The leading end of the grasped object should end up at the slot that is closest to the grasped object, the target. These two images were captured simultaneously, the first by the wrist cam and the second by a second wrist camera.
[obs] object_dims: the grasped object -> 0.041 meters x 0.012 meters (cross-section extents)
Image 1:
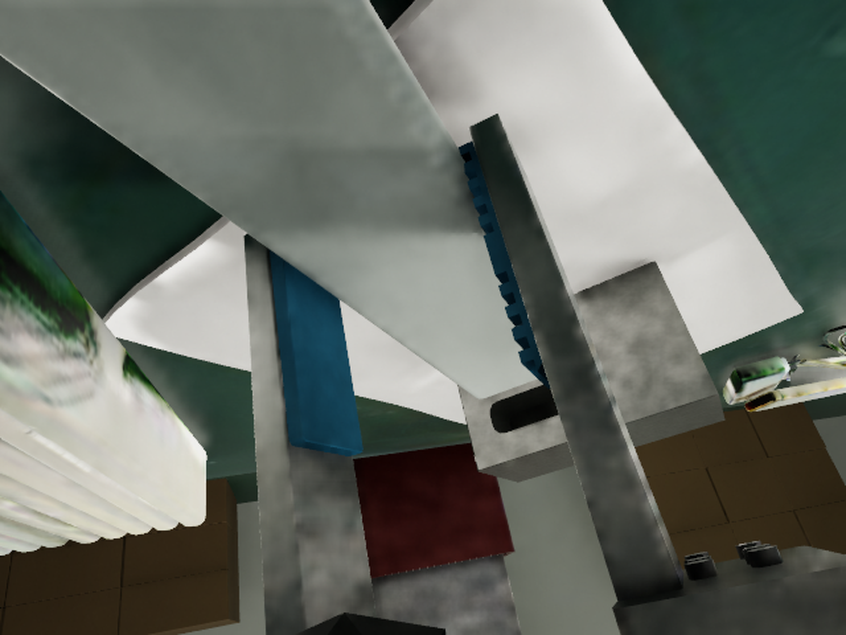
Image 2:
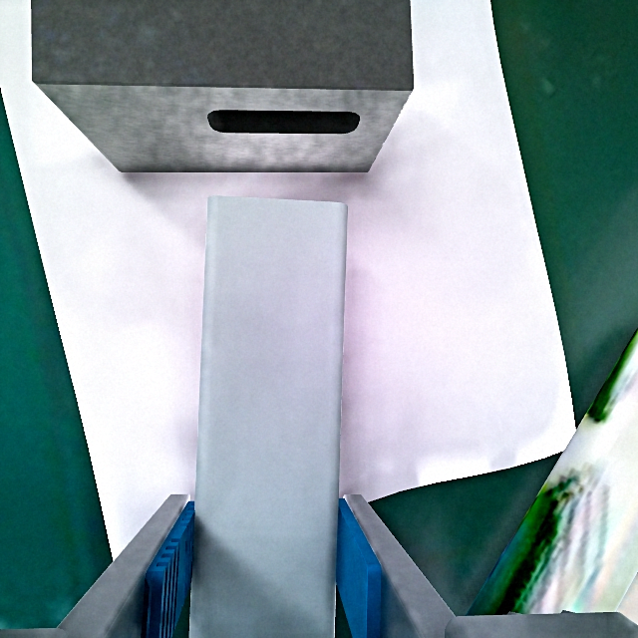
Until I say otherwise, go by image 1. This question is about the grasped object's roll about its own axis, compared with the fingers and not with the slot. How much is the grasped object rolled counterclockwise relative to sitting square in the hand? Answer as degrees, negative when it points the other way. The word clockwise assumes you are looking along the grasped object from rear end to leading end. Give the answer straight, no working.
2.0

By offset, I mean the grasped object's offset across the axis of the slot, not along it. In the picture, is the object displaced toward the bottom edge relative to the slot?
No

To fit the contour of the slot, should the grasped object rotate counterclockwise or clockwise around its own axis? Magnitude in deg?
clockwise, 1.2°

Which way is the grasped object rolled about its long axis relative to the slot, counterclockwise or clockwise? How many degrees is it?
counterclockwise, 1.2°

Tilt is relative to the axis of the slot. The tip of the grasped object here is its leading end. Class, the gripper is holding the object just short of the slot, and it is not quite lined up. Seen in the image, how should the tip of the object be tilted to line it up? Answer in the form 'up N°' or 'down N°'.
up 1.6°

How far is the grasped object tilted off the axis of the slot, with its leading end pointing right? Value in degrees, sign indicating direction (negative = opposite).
-3.6

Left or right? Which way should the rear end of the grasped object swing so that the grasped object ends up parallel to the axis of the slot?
left
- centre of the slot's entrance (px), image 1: [540, 403]
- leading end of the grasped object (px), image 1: [522, 367]
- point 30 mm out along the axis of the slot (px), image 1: [512, 384]
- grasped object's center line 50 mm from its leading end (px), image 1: [472, 315]
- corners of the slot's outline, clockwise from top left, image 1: [487, 404], [587, 368], [599, 400], [495, 436]
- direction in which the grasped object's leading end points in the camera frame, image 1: [0.43, 0.37, 0.82]
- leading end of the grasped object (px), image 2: [278, 205]
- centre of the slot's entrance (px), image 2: [284, 122]
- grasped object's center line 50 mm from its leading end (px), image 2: [272, 373]
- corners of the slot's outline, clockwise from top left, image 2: [204, 109], [363, 111], [354, 134], [212, 132]
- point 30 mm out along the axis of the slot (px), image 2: [288, 228]
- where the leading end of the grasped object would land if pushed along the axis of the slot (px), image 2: [276, 135]
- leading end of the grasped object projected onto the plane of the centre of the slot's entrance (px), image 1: [540, 381]

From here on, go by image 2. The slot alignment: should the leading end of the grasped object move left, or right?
right

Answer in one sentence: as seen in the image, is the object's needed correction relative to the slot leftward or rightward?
Its needed correction is rightward.
